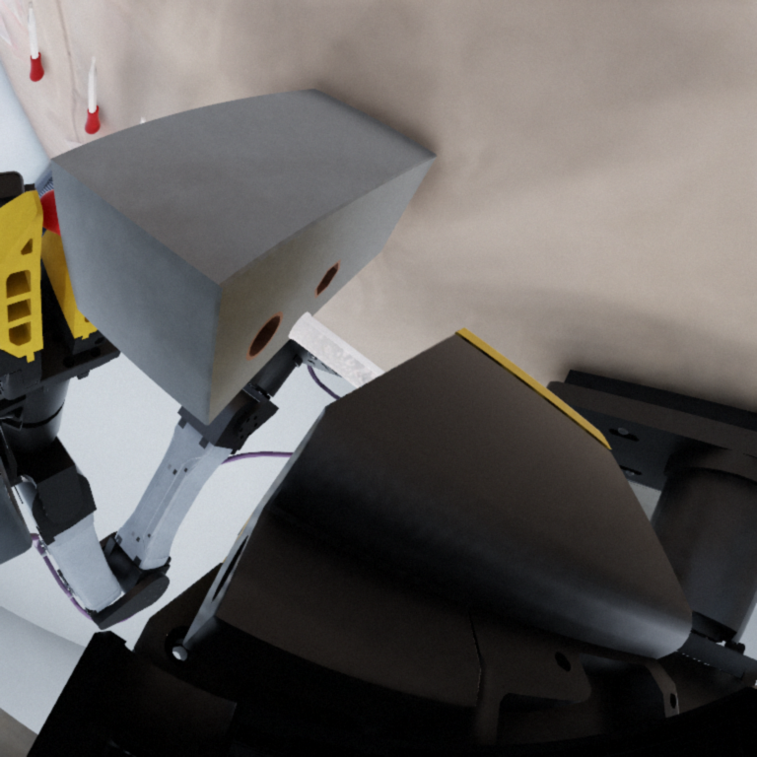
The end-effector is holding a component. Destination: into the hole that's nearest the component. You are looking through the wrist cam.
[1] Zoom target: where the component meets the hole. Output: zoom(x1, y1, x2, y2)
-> zoom(180, 210, 380, 410)
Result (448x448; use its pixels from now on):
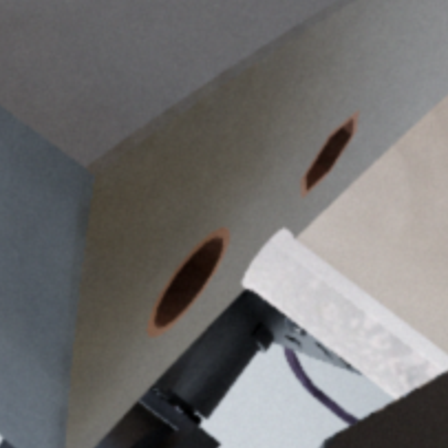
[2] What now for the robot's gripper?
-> Move the component 7 mm toward the bottom of the picture and 4 mm toward the viewer. Then slide it straight in.
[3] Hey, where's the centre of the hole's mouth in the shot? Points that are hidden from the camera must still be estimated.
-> (189, 282)
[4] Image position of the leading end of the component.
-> (264, 256)
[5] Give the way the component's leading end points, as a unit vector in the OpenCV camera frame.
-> [-0.79, -0.61, -0.07]
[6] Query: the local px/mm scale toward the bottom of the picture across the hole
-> 10.1
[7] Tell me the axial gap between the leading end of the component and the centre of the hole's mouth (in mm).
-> 4 mm
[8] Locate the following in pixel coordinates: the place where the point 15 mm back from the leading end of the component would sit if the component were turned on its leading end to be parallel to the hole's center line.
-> (382, 341)
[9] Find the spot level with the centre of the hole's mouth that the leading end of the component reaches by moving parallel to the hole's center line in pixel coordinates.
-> (235, 236)
